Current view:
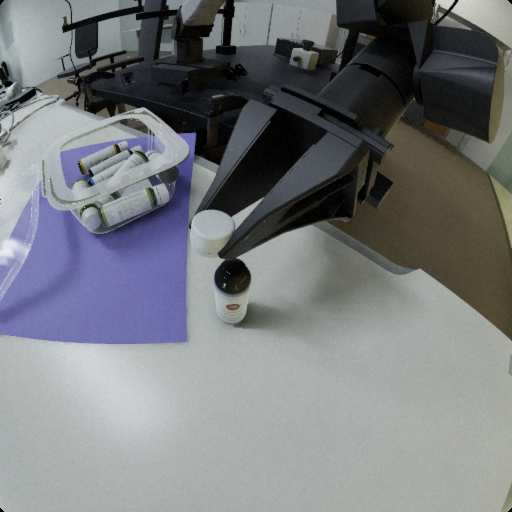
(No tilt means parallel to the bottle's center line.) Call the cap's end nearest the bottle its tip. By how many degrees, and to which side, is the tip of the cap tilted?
8° to the left
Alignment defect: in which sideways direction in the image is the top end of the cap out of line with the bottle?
Right
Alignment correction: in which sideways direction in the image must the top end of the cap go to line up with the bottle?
Left
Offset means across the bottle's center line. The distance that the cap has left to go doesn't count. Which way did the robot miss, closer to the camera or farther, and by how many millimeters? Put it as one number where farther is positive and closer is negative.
+1.6 mm
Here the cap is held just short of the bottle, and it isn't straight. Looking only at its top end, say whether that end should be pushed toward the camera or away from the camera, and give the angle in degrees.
Toward the camera, 7°
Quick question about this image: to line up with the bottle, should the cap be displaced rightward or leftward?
It should be displaced rightward.
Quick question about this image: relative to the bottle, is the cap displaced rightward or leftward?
It's displaced leftward.
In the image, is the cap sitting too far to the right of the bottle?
No
